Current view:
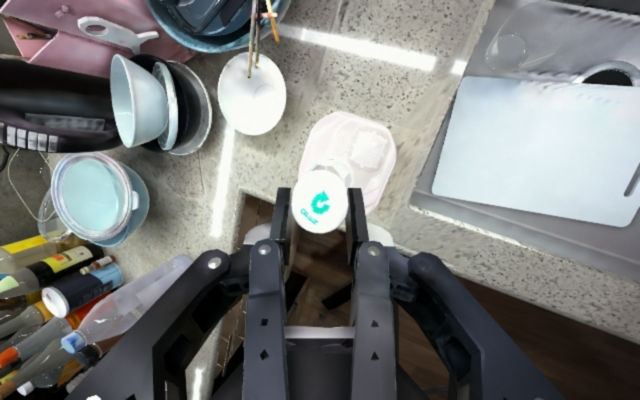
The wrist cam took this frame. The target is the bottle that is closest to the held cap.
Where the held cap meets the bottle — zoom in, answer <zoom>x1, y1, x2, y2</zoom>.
<zoom>260, 130, 370, 240</zoom>
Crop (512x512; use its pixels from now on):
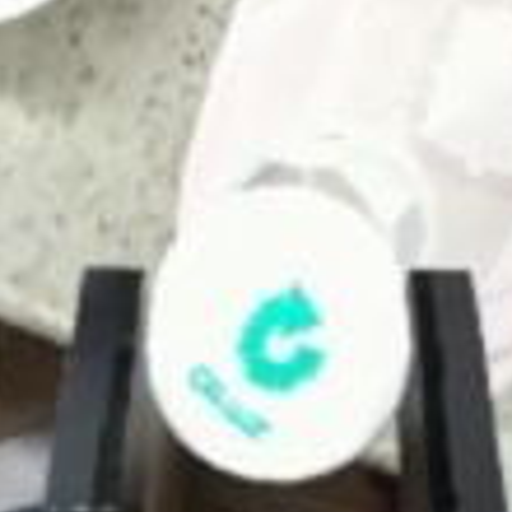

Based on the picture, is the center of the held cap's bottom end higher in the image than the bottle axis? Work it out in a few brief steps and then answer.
Leading end at x=280, y=311, bottle at x=299, y=250
Gap along the axis ≈ 7.8 mm
Pushed straight on, it lands at x=295, y=297
Its miss has a component of 47.6 px down in the image
Scale that way ≈ 7.11 px/mm
Offset = 47.6 / 7.11 = 6.7 mm
So: no

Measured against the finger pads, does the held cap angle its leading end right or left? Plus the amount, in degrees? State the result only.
0°
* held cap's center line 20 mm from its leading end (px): x=281, y=350
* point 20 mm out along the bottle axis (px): x=255, y=283
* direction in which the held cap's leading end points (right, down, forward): [-0.01, -0.24, 0.97]
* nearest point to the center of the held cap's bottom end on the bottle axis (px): x=283, y=262
